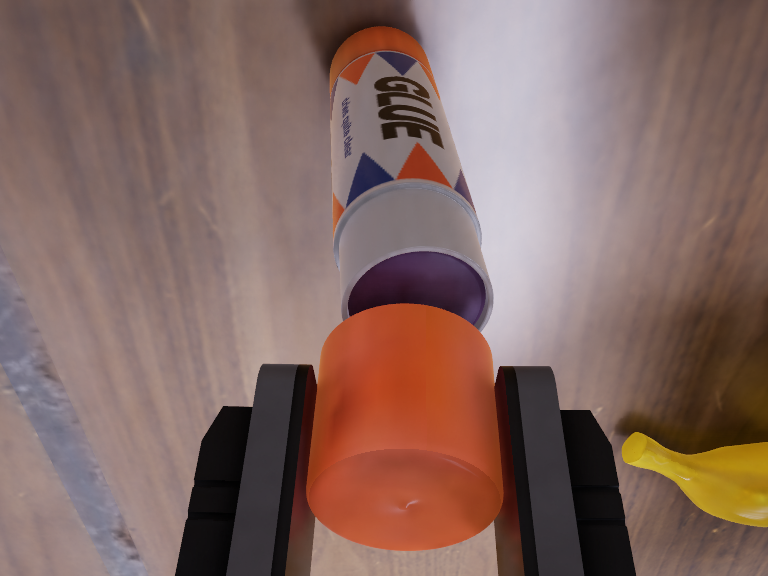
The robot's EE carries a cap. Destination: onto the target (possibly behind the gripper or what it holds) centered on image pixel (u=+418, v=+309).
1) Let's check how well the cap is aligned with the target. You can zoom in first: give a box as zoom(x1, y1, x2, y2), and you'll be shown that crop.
zoom(260, 190, 630, 560)
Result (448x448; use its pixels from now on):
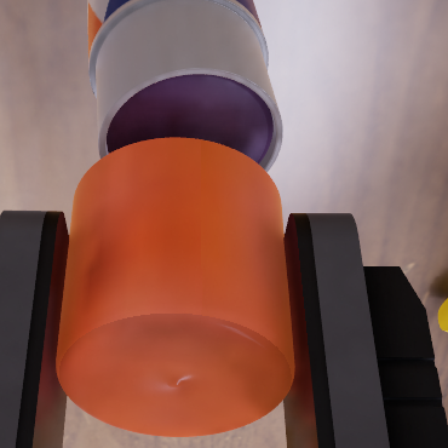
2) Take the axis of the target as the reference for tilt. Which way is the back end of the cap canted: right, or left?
It's canted left.
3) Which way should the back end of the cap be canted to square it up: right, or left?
It should be canted right.
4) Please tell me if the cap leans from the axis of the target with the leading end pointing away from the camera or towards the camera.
towards
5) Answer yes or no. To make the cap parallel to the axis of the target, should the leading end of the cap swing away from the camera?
yes
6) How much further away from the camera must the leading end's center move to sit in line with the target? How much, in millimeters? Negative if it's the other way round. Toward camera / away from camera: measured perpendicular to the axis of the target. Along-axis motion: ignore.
-5
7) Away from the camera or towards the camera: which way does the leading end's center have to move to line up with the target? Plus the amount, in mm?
5 mm towards
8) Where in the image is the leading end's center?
(176, 211)
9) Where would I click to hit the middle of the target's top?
(191, 144)
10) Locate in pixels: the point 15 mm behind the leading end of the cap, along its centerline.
(175, 308)
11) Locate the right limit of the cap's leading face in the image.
(281, 205)
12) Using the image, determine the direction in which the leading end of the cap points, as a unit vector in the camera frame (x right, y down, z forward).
[0.03, -0.68, 0.74]
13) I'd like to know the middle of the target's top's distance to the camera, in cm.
11.3 cm
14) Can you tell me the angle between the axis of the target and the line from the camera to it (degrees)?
41.4
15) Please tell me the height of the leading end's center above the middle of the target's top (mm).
7
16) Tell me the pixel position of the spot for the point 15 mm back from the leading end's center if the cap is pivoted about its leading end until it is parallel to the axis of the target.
(188, 303)
